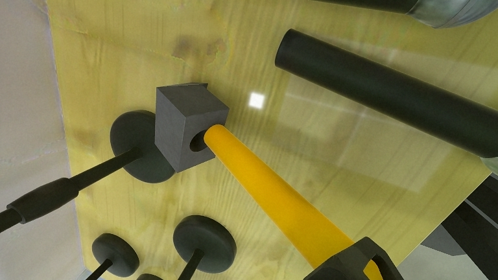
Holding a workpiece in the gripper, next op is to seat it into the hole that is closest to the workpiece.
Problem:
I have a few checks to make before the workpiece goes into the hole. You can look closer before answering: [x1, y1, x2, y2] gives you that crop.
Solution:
[150, 90, 290, 230]
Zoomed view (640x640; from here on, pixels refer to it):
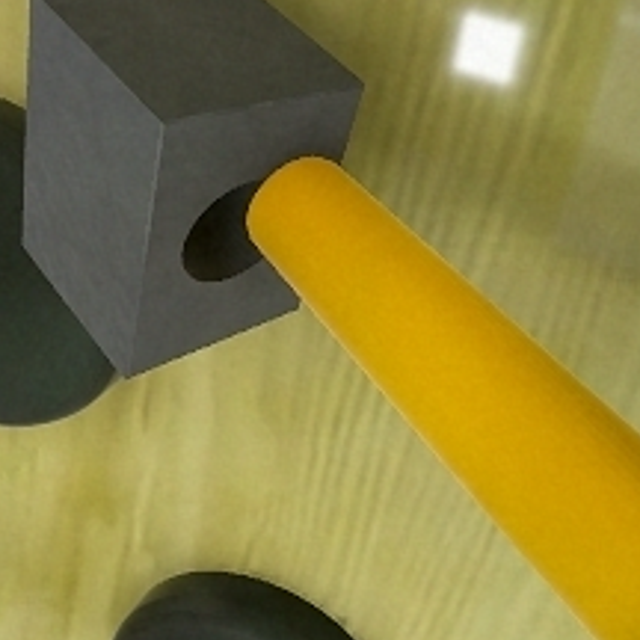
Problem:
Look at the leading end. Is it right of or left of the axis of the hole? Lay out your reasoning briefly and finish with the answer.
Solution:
Leading end at [290, 197], hole at [239, 232]
Gap along the axis ≈ 0.8 mm
Pushed straight in, it lands at [288, 195]
Its miss has a component of 59.9 px right
Scale that way ≈ 4.68 px/mm
Offset = 59.9 / 4.68 = 12.8 mm
Answer: right
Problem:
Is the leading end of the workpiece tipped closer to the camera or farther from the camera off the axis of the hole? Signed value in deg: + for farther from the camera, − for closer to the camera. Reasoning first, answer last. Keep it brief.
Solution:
Leading end at [290, 197]
50 mm back along its center line: [441, 351]
If it were straight, that would be at [444, 349]
The difference has a component of 0.9 px closer to the camera
At about 1.78 px/mm, that's 0.9 / 1.78 = 0.5 mm
Its rear end leans asin(0.5 / 50) = 1° that way, so its leading end points farther from the camera
Answer: 1
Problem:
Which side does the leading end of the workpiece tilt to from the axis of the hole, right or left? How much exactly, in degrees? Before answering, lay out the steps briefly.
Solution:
Leading end at [290, 197]
50 mm back along its center line: [441, 351]
If it were straight, that would be at [444, 349]
The difference has a component of 3.4 px left
At about 5.2 px/mm, that's 3.4 / 5.2 = 0.7 mm
Its rear end leans asin(0.7 / 50) = 1° that way, so its leading end points right
Answer: right, 1°
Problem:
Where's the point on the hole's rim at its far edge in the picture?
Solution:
[265, 255]
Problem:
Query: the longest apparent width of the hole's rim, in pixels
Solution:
131 px
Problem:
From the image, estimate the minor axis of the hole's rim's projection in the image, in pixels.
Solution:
75 px
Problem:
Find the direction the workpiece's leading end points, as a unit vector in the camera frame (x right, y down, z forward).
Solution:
[-0.67, -0.61, 0.43]
